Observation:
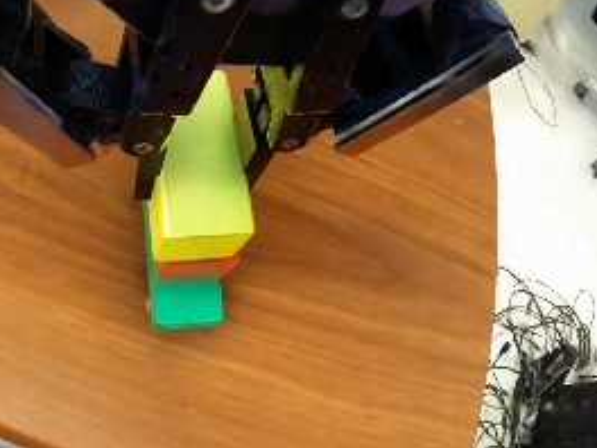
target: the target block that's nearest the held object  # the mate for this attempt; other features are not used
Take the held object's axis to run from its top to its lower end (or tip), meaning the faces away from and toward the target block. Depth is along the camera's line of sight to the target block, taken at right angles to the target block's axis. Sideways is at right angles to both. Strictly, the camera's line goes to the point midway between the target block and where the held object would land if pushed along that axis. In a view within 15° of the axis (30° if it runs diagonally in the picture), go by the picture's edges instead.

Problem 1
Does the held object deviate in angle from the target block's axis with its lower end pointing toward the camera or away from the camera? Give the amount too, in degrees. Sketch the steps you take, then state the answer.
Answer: If it were straight, the held object would be seen about 26° from end-on
It's seen about 26° from end-on
Its top leans 26 - 26 = 0°
=> 0°

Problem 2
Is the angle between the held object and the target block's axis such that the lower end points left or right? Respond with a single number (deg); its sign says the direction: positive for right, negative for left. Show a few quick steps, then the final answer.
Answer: Lower end at (184, 182)
20 mm back along its center line: (193, 157)
If it were straight, that would be at (193, 157)
The difference has a component of 0.5 px right
At about 2.97 px/mm, that's 0.5 / 2.97 = 0.2 mm
Its top leans asin(0.2 / 20) = 1° that way, so its lower end points left
=> -1

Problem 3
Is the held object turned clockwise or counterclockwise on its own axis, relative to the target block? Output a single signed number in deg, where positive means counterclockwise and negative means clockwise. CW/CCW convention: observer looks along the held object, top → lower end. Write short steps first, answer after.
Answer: Across its lower end, its midline runs from (146, 183) to (222, 180)
Matched to the target block, that would run from (146, 183) to (222, 180)
So it's rolled about 0°
=> 0

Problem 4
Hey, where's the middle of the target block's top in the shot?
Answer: (195, 184)

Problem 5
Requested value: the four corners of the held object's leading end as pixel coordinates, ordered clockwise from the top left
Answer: (139, 114), (210, 112), (233, 257), (152, 262)

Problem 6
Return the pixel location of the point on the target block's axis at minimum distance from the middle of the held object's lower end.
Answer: (196, 182)

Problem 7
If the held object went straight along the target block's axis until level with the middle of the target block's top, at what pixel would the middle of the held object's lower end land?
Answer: (184, 183)
